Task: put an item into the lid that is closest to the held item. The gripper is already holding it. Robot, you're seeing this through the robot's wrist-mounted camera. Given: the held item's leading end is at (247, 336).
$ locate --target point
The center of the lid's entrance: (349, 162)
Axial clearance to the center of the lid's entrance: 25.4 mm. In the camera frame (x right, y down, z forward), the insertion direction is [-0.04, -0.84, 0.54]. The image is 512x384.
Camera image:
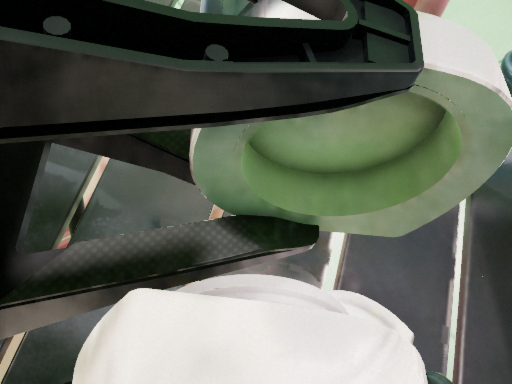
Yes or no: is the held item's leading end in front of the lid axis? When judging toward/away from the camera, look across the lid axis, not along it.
No
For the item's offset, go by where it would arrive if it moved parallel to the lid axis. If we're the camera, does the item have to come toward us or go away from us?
toward us
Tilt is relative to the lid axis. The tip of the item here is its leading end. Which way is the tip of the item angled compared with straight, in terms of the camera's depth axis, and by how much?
Away from the camera, 11°
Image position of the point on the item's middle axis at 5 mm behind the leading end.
(248, 362)
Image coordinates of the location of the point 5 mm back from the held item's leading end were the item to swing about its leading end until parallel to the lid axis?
(248, 364)
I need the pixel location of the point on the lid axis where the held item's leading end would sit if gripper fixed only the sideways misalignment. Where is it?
(369, 298)
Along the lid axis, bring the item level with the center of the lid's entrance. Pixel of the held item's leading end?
(244, 209)
